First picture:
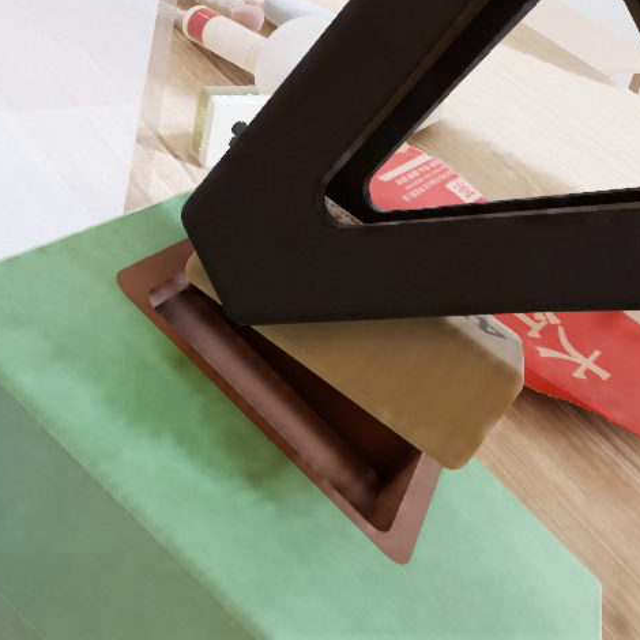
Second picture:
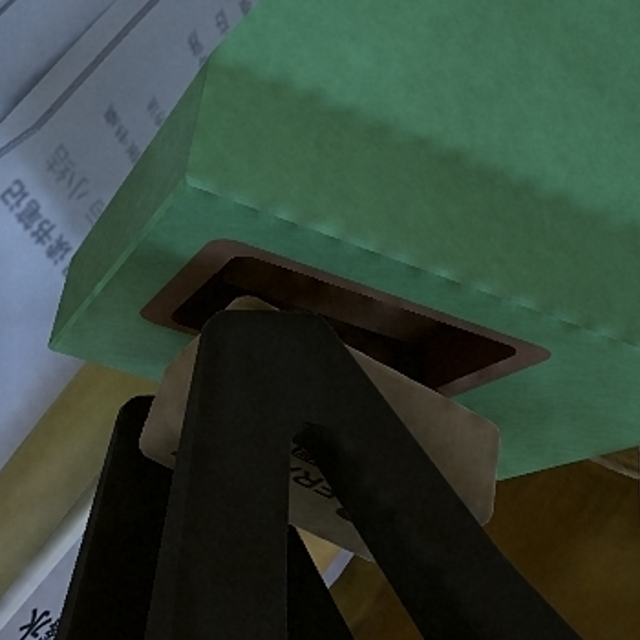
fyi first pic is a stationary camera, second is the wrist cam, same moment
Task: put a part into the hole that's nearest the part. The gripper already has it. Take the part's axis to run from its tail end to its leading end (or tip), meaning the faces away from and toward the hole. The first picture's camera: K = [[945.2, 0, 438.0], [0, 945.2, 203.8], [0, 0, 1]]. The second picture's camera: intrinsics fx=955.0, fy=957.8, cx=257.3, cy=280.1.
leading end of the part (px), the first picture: (335, 355)
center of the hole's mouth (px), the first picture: (297, 378)
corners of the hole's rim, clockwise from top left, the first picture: (140, 294), (226, 247), (425, 446), (385, 539)
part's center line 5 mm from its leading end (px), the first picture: (358, 322)
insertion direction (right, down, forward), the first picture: [-0.69, 0.69, 0.23]
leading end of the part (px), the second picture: (329, 393)
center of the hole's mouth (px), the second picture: (338, 334)
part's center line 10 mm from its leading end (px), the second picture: (313, 461)
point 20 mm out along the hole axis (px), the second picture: (318, 485)
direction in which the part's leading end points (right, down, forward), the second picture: [0.24, -0.77, 0.59]
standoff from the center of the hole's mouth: 7.2 mm
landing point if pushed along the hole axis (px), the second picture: (335, 343)
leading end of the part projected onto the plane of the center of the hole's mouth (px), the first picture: (297, 392)
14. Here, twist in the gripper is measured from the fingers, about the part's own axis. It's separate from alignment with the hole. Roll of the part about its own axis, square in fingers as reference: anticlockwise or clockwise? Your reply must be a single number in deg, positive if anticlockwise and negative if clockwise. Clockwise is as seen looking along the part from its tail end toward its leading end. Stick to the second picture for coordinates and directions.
-0.2
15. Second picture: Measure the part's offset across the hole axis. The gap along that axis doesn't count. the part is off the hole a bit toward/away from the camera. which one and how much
away, 3.0 mm
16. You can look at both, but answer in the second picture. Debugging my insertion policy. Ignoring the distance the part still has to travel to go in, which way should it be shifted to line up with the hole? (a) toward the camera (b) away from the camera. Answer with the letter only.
a
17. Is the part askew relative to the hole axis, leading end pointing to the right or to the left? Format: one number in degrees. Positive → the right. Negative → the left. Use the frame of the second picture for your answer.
5.0
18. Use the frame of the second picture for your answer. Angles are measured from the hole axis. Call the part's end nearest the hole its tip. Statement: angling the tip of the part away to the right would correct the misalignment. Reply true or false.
false
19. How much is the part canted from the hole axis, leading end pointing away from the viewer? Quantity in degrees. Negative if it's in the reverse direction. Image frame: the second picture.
11.9
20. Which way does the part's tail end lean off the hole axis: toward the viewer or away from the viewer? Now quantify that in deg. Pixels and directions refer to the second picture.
11.9 degrees toward
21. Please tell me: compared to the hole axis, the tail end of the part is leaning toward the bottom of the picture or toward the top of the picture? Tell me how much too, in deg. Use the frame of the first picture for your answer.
10.0 degrees up
